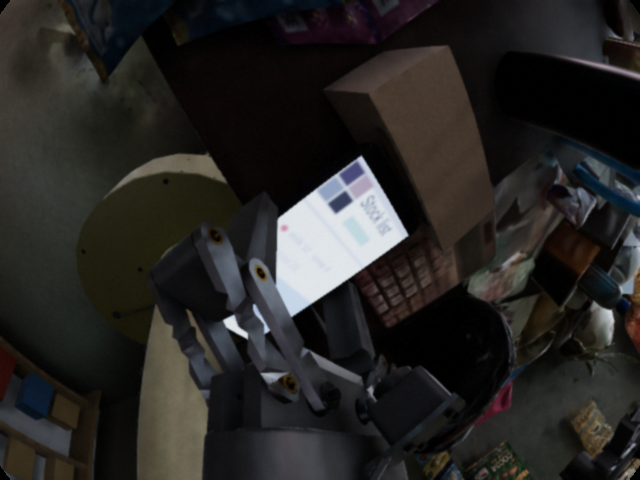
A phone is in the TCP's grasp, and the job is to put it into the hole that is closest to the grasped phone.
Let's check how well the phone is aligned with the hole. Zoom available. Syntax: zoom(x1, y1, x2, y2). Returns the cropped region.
zoom(230, 70, 470, 310)
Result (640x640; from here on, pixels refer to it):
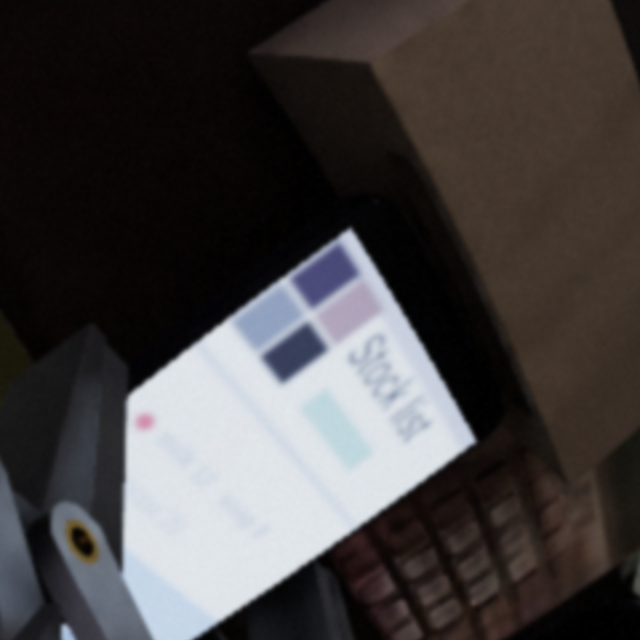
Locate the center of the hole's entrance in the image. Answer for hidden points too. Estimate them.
(471, 297)
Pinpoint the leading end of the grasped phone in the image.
(455, 307)
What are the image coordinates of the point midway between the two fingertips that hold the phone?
(191, 464)
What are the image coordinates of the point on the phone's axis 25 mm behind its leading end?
(366, 373)
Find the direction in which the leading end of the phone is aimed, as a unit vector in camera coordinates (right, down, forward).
[0.80, -0.59, -0.16]
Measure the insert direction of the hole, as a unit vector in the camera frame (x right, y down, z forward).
[0.79, -0.61, -0.10]
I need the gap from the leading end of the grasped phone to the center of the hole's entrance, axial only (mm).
2.1
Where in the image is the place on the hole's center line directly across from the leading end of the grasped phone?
(463, 303)
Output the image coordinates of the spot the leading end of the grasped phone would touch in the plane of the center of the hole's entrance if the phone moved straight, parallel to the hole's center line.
(462, 302)
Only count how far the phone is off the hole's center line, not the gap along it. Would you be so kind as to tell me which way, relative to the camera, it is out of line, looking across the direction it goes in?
Away from the camera
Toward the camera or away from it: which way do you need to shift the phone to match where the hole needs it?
Toward
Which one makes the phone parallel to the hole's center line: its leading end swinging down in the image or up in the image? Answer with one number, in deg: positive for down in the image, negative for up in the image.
-1
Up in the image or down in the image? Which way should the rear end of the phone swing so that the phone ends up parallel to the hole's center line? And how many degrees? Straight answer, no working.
1° down
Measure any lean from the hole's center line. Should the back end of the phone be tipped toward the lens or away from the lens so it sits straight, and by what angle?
Toward the lens, 3°
